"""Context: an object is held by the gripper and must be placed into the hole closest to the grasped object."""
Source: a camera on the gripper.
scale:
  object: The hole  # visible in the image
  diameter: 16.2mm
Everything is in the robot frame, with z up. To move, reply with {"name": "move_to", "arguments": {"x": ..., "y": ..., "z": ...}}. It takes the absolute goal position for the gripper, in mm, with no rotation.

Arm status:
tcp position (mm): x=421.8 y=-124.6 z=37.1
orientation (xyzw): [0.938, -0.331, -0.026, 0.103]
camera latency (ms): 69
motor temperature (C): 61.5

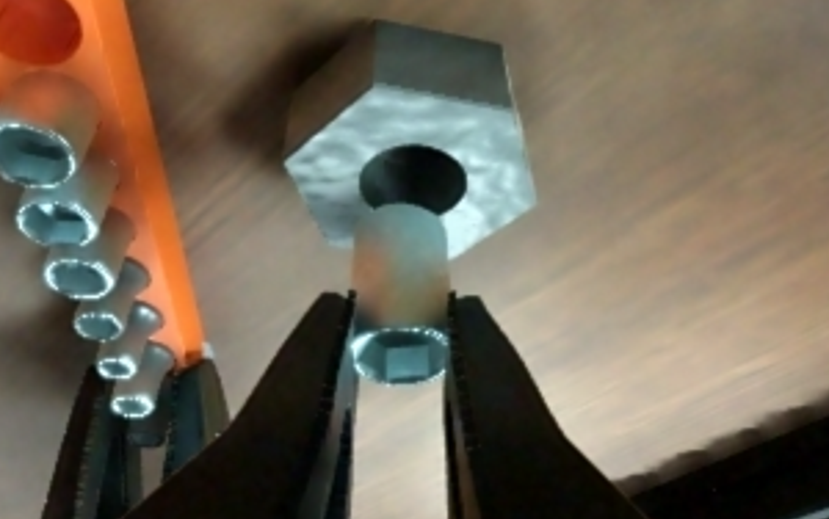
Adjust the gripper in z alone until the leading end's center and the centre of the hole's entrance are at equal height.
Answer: {"name": "move_to", "arguments": {"x": 421.8, "y": -124.6, "z": 32.4}}
